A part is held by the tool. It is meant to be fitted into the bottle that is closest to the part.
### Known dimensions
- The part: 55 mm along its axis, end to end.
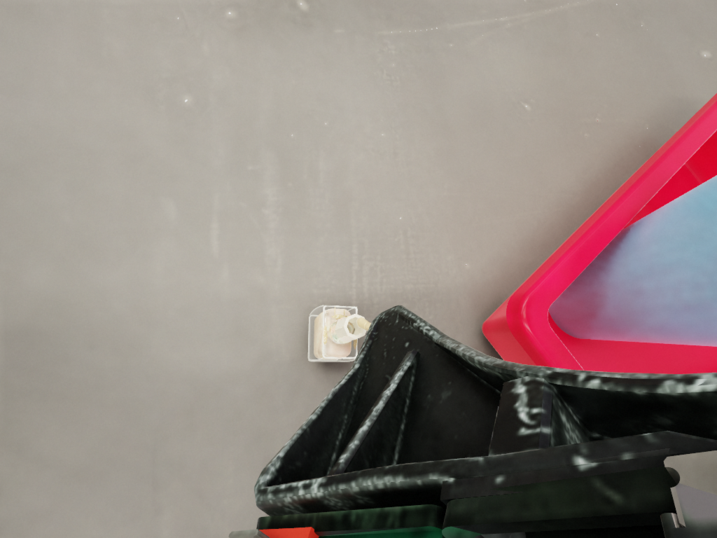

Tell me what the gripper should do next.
Tilt the part's back end 21 degrees up in the image, pivoting on its leading end. Move the part 1.8 mm down in the image. Then push it straight in.
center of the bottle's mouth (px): (355, 326)
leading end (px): (358, 321)
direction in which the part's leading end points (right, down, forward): [-0.41, -0.12, 0.91]
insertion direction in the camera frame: [-0.29, 0.22, 0.93]
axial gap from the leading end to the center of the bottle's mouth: 3.2 mm
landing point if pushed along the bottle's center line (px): (356, 321)
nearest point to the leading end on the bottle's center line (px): (358, 325)
